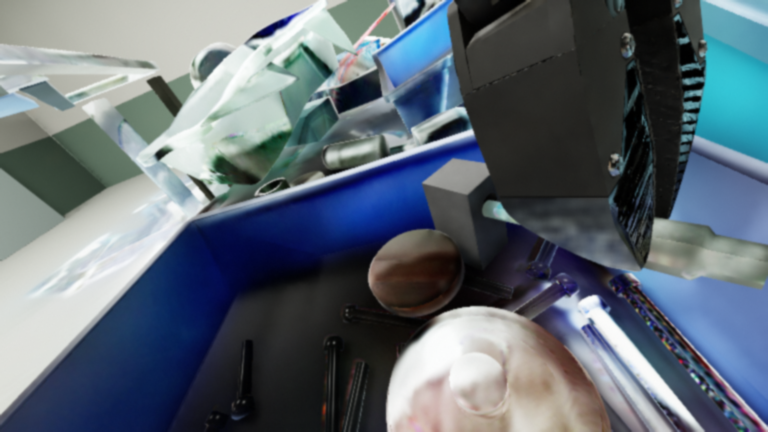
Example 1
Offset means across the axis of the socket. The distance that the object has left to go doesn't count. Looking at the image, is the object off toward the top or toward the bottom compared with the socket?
It's off toward the bottom of the image.
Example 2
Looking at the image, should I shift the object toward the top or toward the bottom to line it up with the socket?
Shift it toward the top of the image.
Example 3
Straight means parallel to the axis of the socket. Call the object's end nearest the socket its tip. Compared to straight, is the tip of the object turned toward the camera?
No
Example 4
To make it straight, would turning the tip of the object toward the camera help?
Yes
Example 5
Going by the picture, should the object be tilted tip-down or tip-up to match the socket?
tip-up
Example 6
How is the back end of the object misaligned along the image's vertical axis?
Tilted up
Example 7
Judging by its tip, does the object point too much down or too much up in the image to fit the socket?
down
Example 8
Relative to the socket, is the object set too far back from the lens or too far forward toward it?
Too far forward toward the lens, 5.8 mm.
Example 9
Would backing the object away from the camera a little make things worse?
No
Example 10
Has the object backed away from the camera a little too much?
No
